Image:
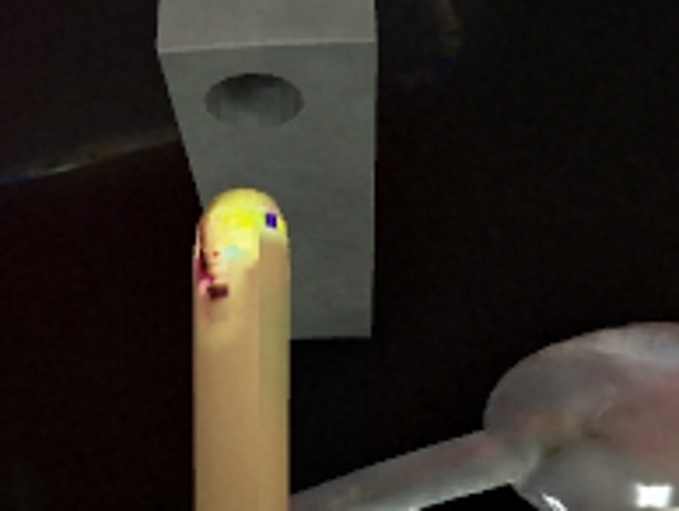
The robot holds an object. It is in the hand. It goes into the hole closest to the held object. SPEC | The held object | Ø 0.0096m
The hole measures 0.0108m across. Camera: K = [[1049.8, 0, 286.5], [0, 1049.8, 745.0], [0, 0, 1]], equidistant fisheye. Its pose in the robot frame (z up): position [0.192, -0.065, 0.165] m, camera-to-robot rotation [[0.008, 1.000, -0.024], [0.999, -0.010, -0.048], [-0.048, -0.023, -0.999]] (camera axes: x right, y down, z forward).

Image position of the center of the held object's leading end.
(242, 193)

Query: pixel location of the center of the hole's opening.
(254, 101)

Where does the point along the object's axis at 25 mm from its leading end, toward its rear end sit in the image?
(241, 419)

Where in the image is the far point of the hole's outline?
(253, 128)

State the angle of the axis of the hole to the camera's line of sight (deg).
54°

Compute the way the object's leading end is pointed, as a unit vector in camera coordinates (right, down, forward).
[-0.01, -1.00, -0.04]

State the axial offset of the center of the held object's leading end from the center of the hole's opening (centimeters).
1.30 cm

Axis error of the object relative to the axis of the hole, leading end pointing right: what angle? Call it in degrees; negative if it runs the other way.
0

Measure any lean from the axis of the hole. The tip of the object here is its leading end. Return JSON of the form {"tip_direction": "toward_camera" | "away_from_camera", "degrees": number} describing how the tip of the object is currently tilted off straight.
{"tip_direction": "toward_camera", "degrees": 3}

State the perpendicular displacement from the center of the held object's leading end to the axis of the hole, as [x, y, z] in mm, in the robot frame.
[0.0, 1.1, -1.0]

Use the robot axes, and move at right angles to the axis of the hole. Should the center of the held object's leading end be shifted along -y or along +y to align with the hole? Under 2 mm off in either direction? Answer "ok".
ok

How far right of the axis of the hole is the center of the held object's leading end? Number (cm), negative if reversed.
-0.12

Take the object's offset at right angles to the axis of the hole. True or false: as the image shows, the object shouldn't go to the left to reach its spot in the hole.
True

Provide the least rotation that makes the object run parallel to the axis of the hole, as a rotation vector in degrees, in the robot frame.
[0, -3, 0]

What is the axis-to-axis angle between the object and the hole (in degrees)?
3°
